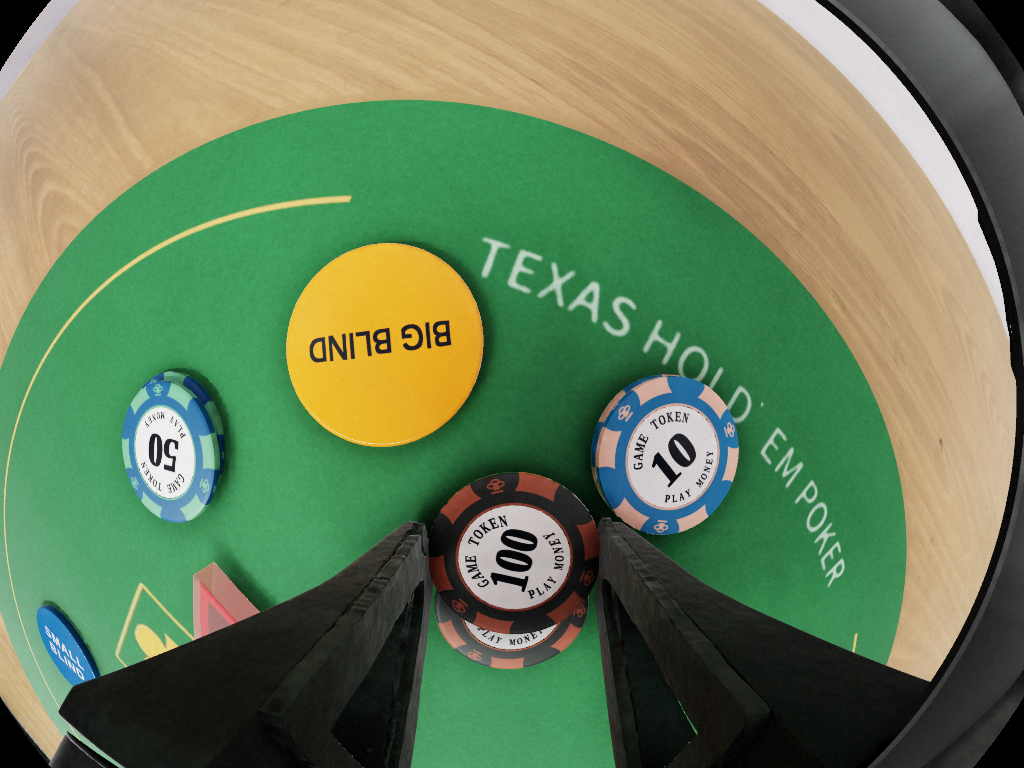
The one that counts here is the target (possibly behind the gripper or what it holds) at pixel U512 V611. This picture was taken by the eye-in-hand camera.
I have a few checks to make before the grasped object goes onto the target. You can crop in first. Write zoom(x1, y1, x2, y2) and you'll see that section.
zoom(260, 290, 670, 700)
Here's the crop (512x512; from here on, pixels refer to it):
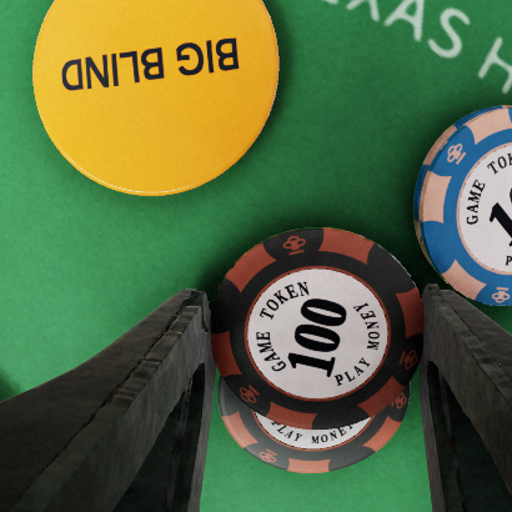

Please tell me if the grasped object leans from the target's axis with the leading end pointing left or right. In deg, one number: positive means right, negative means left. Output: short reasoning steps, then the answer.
Leading end at (317,331)
10 mm back along its center line: (317,348)
If it were straight, that would be at (322,353)
The difference has a component of 3.7 px left
At about 5.99 px/mm, that's 3.7 / 5.99 = 0.6 mm
Its back end leans asin(0.6 / 10) = 3° that way, so its leading end points right
Final answer: 3

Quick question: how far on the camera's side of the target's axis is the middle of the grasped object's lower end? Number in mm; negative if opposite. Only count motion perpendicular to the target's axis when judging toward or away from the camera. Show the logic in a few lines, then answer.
Leading end at (317,331), target at (315,400)
Gap along the axis ≈ 3.8 mm
Pushed straight on, it lands at (316,323)
Its miss has a component of 76.0 px toward the camera
Scale that way ≈ 4.39 px/mm
Offset = 76.0 / 4.39 = 17.3 mm
Final answer: 17.3

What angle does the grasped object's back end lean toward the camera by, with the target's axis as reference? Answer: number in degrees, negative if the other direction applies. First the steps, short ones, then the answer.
Leading end at (317,331)
10 mm back along its center line: (317,348)
If it were straight, that would be at (322,353)
The difference has a component of 5.1 px toward the camera
At about 5.25 px/mm, that's 5.1 / 5.25 = 1.0 mm
Its back end leans asin(1.0 / 10) = 6° that way, so its leading end points away from the camera
Final answer: 6
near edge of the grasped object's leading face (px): (300,227)
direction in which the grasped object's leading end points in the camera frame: [0.00, 0.11, 0.99]
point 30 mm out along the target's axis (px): (330,492)
